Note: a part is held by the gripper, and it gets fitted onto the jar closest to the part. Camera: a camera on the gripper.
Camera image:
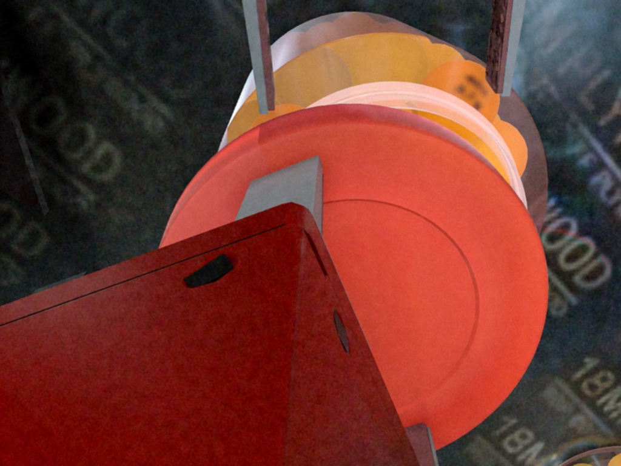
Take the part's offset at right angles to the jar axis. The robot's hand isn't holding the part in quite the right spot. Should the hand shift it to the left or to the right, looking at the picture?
It should shift it to the right.
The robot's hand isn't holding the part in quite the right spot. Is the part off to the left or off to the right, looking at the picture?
It's off to the left.
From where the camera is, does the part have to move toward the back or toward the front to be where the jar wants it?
back
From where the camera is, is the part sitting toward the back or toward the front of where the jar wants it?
front
